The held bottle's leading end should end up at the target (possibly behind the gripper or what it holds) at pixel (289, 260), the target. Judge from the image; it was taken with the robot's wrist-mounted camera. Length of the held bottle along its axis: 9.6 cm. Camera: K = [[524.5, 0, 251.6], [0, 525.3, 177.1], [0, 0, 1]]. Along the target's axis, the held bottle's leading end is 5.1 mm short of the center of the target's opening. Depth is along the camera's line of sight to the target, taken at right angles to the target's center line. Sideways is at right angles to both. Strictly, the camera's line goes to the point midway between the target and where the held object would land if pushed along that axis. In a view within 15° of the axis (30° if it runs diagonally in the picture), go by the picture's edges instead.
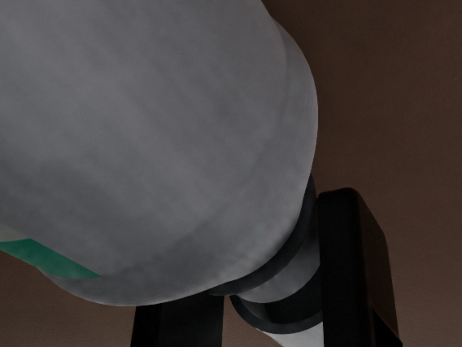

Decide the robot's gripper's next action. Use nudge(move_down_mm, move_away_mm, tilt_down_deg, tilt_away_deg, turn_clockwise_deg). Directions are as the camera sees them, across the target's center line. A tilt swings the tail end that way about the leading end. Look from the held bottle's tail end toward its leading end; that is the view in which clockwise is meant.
nudge(-0.1, -2.0, 0, 0, 0)
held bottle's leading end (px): (272, 245)
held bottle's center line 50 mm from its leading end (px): (104, 90)
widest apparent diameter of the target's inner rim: 126 px
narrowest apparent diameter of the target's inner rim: 105 px
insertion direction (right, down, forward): [0.47, 0.50, 0.73]
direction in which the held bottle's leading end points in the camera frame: [0.46, 0.50, 0.73]
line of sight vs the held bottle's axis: 36°
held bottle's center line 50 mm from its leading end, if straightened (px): (102, 91)
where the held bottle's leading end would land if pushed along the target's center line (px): (282, 255)
